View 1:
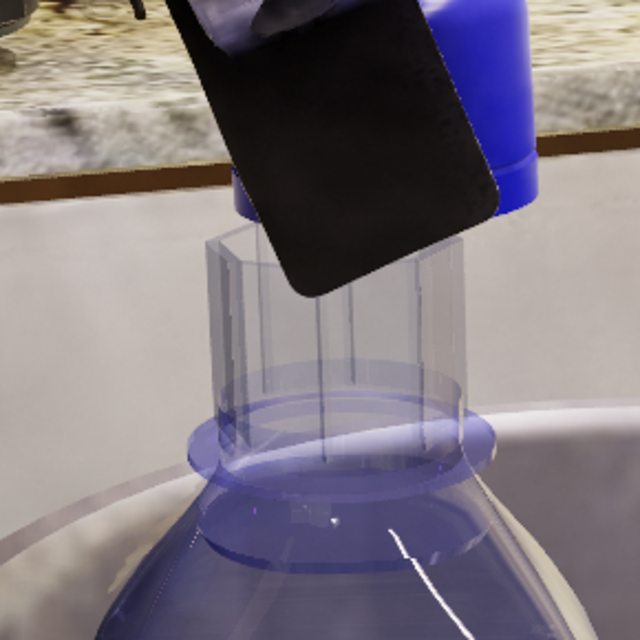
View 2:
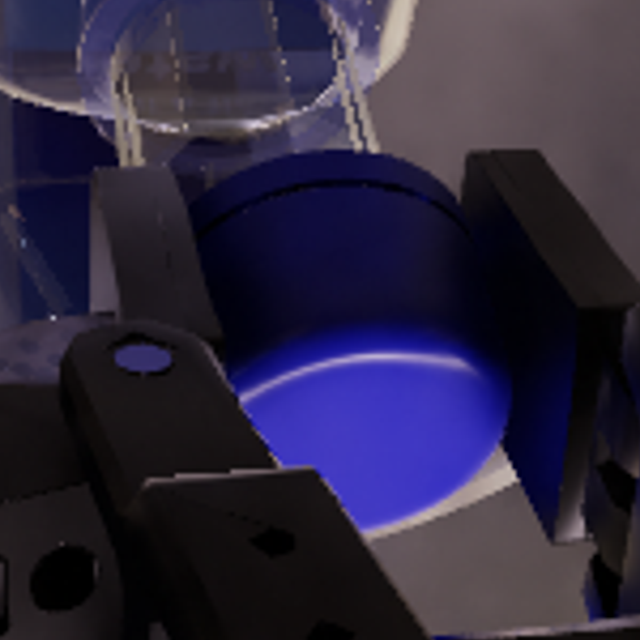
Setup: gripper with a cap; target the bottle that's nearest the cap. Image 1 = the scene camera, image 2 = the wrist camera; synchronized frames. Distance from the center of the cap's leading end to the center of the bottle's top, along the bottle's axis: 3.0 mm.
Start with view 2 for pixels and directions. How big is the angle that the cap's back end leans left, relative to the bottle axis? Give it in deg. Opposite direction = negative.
0
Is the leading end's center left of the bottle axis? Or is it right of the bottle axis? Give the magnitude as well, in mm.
4 mm right
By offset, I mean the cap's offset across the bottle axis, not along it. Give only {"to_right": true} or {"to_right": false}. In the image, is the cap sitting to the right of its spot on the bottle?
{"to_right": true}
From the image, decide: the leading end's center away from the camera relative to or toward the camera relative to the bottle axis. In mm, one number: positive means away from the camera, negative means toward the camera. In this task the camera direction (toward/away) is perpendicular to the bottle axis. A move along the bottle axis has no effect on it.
7
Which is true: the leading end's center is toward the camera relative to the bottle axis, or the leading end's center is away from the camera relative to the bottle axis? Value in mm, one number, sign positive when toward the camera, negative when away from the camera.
-7
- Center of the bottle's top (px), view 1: [333, 240]
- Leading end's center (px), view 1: [385, 197]
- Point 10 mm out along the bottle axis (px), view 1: [329, 143]
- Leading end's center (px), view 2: [312, 270]
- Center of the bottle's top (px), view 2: [257, 207]
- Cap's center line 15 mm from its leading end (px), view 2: [337, 386]
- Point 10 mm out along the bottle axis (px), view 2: [271, 283]
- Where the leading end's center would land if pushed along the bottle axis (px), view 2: [308, 248]
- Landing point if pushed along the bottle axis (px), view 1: [386, 225]
